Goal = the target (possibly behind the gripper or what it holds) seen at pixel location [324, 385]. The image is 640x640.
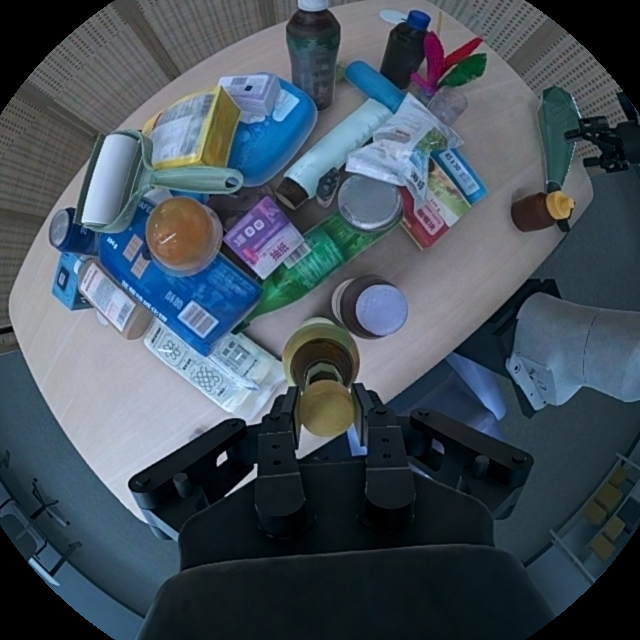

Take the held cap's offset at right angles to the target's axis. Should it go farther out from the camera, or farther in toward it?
Farther in toward the camera, 2.0 mm.
